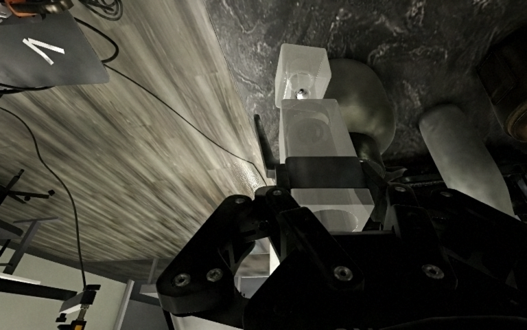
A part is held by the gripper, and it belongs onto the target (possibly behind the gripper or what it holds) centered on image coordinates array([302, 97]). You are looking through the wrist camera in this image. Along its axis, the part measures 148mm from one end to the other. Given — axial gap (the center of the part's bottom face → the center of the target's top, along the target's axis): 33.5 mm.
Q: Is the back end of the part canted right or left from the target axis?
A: right
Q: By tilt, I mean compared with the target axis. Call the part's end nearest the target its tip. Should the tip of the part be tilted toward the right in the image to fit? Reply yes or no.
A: yes
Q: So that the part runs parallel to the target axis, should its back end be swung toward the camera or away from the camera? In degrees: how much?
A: away, 7.0°
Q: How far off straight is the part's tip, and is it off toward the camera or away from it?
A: 7.0°, away from the camera
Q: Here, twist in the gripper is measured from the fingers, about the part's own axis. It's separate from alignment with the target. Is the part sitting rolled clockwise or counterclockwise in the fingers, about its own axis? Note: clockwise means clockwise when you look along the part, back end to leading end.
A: clockwise
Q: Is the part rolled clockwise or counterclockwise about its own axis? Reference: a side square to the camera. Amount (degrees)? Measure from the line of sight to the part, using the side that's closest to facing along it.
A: clockwise, 15.4°
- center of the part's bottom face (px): (305, 121)
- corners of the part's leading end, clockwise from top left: (280, 98), (337, 98), (327, 141), (278, 141)
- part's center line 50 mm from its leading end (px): (313, 161)
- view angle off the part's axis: 38.0°
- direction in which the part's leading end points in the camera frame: [0.00, -0.73, 0.68]
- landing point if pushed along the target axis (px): (303, 96)
